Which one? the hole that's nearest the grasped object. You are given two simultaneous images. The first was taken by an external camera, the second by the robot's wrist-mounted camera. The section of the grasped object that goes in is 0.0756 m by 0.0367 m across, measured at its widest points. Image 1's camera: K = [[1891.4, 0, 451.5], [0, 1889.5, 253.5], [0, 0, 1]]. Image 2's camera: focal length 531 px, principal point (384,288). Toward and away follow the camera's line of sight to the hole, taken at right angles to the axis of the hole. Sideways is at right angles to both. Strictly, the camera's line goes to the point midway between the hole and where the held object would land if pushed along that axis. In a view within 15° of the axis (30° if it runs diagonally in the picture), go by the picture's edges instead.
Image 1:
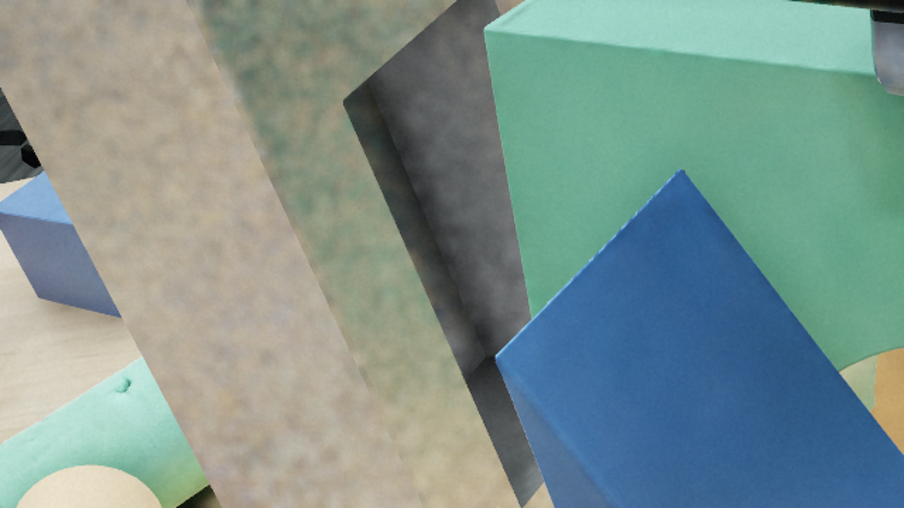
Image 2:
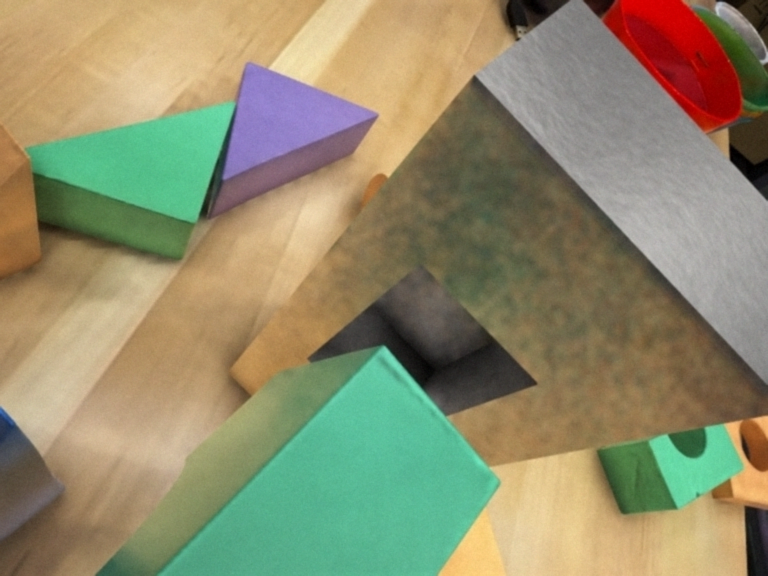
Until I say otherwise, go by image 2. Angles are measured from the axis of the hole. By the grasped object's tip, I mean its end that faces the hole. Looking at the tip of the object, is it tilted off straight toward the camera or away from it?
Toward
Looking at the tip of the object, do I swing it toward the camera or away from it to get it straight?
Away
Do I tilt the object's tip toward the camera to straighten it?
No.
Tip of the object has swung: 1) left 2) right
2
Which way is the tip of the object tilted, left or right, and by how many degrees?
Right, 4 degrees
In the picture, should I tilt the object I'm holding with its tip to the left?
Yes
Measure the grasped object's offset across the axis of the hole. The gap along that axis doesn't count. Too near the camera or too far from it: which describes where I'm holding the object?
Too near the camera.
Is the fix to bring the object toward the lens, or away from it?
Away from the lens, 8.4 mm.
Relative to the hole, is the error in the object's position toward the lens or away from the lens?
Toward the lens
